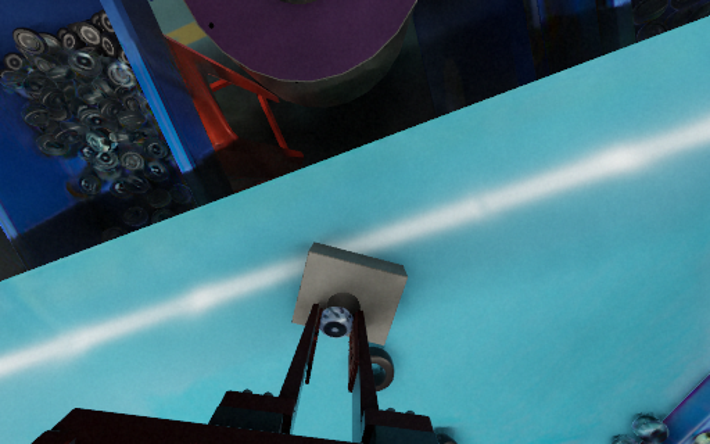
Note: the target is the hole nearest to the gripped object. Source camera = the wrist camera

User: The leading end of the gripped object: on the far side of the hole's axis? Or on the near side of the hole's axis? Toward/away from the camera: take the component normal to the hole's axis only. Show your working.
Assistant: Leading end at (337,315), hole at (343,307)
Gap along the axis ≈ 4.3 mm
Pushed straight in, it lands at (337,311)
Its miss has a component of 4.8 px to the far side
Scale that way ≈ 1.26 px/mm
Offset = 4.8 / 1.26 = 3.8 mm
Answer: far side
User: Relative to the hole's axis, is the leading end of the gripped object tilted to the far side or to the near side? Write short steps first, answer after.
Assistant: If it were straight, the gripped object would be seen about 34° from end-on
It's seen about 50° from end-on
Its tail end leans 50 - 34 = 16° to the far side, so its leading end points to the near side
Answer: near side
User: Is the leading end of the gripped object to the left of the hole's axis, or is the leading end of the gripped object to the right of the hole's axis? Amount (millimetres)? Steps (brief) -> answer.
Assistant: Leading end at (337,315), hole at (343,307)
Gap along the axis ≈ 4.3 mm
Pushed straight in, it lands at (337,311)
Its miss has a component of 5.4 px left
Scale that way ≈ 1.41 px/mm
Offset = 5.4 / 1.41 = 3.8 mm
Answer: left, 3.8 mm
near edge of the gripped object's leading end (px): (338,305)
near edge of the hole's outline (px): (345,292)
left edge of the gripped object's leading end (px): (322,313)
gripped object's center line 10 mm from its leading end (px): (335,327)
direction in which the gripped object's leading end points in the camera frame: [0.04, -0.48, 0.87]
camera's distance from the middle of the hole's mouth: 18.5 cm
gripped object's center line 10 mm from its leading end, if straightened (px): (335,324)
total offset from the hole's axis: 5.4 mm
